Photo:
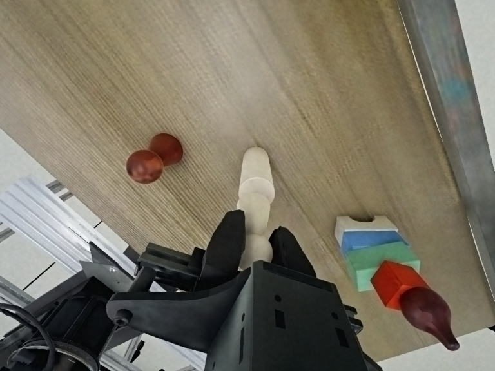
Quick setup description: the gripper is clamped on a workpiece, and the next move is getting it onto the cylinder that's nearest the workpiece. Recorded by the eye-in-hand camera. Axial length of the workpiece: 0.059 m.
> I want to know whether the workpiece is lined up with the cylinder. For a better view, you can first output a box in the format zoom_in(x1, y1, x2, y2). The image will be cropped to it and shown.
zoom_in(170, 170, 290, 290)
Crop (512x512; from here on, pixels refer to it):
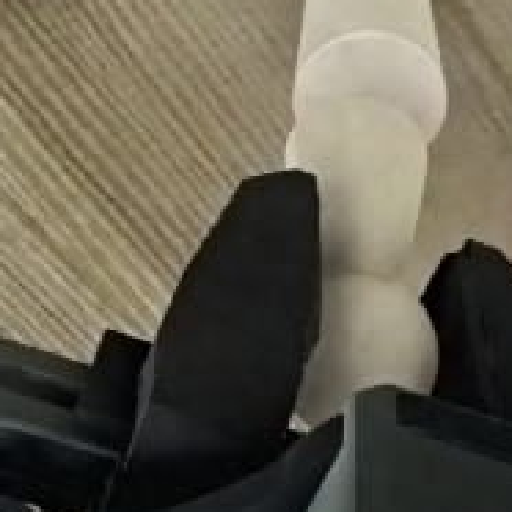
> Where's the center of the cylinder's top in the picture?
x=369, y=106
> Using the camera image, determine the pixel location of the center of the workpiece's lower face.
x=356, y=155
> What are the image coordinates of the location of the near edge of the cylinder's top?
x=369, y=34
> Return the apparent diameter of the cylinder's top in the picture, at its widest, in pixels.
155
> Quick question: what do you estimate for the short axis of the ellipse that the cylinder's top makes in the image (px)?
137
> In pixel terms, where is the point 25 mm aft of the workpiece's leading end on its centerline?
x=355, y=242
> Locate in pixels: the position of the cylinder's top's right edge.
x=447, y=105
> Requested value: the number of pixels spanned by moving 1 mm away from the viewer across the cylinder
4.7
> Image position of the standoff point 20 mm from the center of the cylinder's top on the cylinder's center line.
x=370, y=160
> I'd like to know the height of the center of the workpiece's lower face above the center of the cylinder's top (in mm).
19.0
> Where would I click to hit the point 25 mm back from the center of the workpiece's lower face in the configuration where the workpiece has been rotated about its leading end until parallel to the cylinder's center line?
x=355, y=241
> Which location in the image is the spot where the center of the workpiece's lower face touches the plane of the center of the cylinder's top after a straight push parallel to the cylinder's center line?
x=356, y=105
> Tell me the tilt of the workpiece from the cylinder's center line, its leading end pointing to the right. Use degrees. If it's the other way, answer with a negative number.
0
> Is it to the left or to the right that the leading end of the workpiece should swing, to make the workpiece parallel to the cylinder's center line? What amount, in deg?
0°
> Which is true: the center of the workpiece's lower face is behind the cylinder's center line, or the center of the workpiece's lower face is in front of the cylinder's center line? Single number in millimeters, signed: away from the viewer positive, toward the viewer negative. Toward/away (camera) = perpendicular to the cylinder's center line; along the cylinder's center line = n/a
-0.3
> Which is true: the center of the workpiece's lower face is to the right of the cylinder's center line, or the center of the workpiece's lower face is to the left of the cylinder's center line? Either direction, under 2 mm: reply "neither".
Left
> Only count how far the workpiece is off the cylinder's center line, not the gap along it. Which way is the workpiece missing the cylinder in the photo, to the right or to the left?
It's missing it to the left.
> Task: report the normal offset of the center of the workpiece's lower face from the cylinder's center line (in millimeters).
2.5
